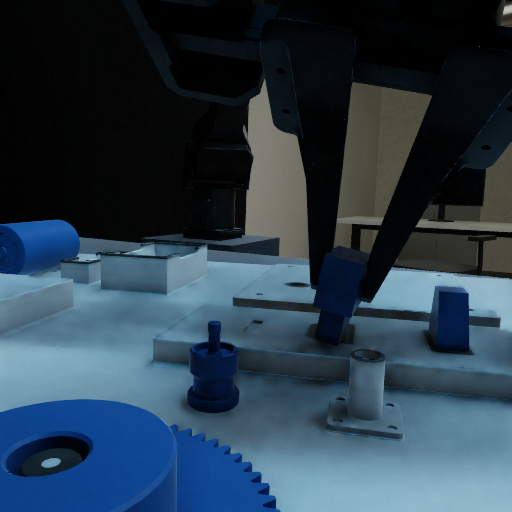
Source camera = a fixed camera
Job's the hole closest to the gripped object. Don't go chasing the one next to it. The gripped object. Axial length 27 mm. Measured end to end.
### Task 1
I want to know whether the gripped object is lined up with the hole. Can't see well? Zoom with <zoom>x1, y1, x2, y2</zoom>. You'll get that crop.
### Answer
<zoom>250, 240, 420, 410</zoom>
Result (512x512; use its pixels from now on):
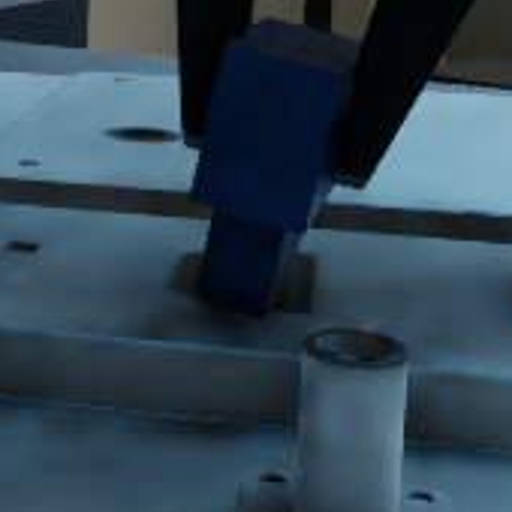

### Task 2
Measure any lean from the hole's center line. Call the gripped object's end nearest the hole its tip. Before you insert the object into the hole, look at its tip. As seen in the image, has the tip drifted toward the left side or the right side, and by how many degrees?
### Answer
The left side, 10 degrees

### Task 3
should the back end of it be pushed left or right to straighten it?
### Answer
left

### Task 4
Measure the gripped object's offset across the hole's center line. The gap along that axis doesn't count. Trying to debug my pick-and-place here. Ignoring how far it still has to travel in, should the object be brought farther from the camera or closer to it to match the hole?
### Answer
Farther

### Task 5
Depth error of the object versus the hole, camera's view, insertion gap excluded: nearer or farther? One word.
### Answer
nearer

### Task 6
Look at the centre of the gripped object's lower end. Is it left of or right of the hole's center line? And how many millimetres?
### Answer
Left, 0.1 mm

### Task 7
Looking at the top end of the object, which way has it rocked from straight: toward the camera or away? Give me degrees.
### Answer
Toward the camera, 4°

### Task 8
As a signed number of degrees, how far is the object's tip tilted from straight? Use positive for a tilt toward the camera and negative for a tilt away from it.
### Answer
-4°
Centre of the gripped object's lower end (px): [243, 284]
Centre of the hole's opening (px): [244, 276]
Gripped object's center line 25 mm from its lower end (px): [298, 59]
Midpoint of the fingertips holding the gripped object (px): [285, 167]
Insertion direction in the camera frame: [-0.03, 0.99, 0.13]
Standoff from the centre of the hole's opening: 2.0 mm
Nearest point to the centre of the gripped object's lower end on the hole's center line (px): [245, 258]
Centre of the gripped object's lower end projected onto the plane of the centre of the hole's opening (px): [242, 302]
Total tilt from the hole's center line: 11 degrees
